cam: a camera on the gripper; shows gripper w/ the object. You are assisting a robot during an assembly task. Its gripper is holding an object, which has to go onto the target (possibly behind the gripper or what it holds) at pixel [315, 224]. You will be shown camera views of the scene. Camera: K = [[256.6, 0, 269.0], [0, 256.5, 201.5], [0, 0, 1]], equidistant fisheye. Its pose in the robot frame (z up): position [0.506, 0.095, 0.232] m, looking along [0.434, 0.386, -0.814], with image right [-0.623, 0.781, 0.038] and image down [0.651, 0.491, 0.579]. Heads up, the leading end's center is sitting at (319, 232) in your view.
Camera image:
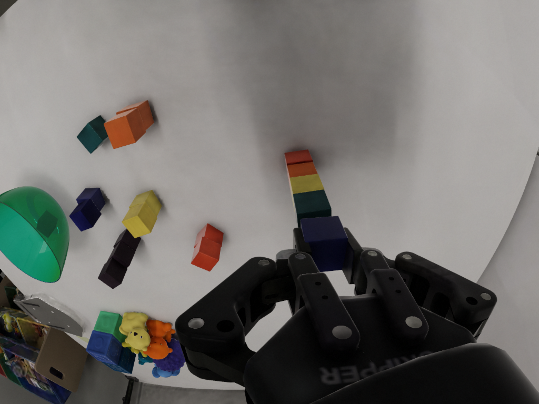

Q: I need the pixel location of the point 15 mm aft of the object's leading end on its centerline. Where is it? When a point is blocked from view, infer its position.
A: (323, 246)

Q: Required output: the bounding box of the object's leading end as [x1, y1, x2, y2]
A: [300, 215, 338, 248]

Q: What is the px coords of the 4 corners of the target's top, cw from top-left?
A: (296, 213), (331, 208), (331, 234), (299, 239)

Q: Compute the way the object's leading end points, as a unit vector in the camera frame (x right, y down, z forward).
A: [0.00, -0.47, 0.88]

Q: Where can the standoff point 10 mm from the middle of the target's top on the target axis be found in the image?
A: (317, 233)

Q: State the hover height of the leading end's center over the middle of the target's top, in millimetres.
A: 15.2

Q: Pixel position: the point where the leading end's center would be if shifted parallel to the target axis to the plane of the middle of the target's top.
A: (315, 218)

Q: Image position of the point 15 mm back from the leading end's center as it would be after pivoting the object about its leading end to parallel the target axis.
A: (323, 248)

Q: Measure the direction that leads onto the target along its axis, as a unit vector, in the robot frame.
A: [0.00, 0.00, -1.00]

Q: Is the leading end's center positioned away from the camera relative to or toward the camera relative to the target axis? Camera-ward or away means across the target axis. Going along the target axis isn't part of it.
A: toward

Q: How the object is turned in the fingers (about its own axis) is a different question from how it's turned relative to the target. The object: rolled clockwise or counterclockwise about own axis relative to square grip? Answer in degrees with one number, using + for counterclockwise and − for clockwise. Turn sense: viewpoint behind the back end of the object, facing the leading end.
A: 5

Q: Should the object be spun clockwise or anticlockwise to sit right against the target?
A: anticlockwise

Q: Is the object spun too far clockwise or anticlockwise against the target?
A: clockwise

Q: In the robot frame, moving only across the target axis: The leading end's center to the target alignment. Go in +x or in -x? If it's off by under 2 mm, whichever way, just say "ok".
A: +x

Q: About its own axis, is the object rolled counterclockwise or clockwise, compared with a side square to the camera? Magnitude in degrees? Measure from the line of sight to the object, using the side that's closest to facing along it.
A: 14° clockwise

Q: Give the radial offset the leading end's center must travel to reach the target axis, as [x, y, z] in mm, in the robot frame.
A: [4.1, 3.8, 0.0]

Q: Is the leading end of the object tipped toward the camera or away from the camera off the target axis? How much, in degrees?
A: 8° away

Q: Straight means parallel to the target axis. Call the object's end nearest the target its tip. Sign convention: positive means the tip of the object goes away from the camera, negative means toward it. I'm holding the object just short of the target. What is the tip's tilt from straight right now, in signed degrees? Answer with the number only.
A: 8
